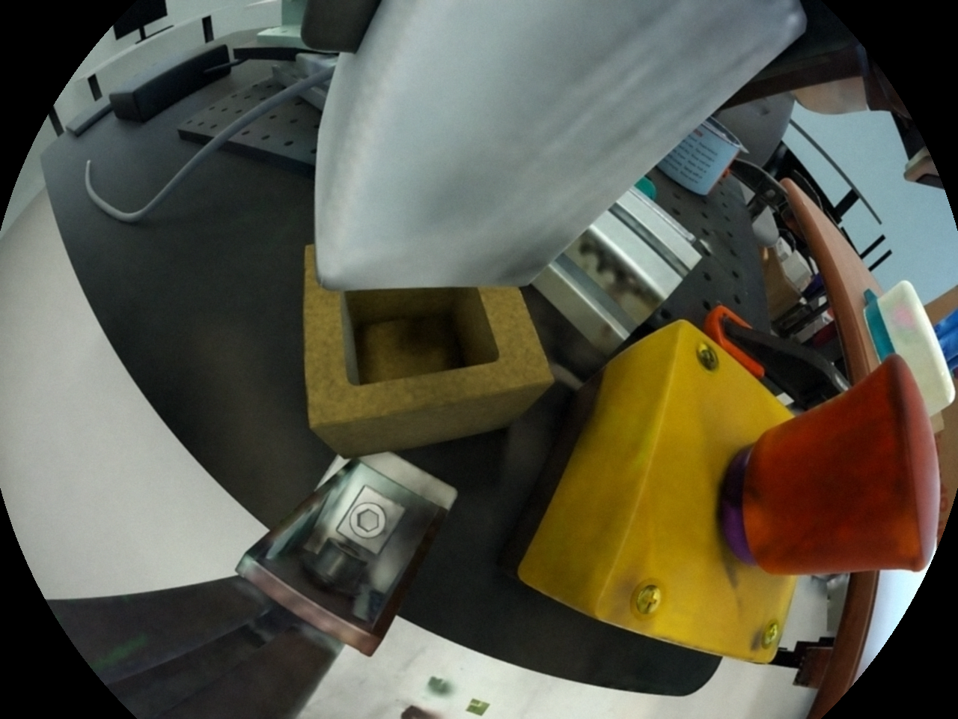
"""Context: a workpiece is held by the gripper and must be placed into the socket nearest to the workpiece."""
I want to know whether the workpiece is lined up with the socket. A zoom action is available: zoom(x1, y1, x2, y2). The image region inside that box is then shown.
zoom(210, 0, 700, 490)
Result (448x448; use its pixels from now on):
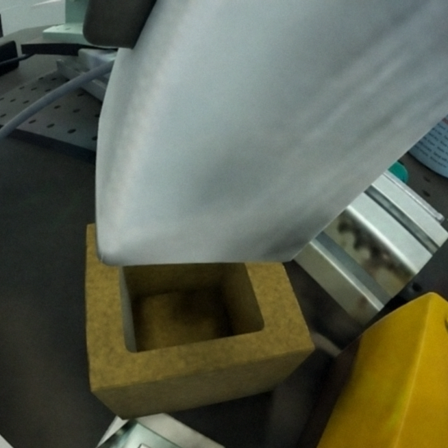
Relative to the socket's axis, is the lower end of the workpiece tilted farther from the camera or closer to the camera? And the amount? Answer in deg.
9° farther
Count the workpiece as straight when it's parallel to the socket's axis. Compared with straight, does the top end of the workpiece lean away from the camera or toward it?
toward
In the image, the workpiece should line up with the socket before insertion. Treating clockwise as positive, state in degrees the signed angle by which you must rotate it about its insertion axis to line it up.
+2°
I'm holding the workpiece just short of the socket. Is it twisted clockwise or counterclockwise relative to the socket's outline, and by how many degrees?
Counterclockwise, 2 degrees.
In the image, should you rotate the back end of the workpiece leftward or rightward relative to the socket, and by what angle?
Leftward, 15°
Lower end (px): (189, 183)
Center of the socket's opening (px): (185, 281)
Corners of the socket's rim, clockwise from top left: (117, 241), (233, 228), (266, 330), (126, 354)
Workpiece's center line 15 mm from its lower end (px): (221, 124)
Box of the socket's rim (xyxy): [117, 228, 266, 354]
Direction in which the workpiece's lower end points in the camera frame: [-0.44, 0.27, 0.86]
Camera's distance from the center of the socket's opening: 8.4 cm
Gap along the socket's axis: 32.5 mm
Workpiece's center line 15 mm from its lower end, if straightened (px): (196, 112)
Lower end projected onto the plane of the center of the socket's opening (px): (184, 281)
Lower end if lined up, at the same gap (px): (191, 184)
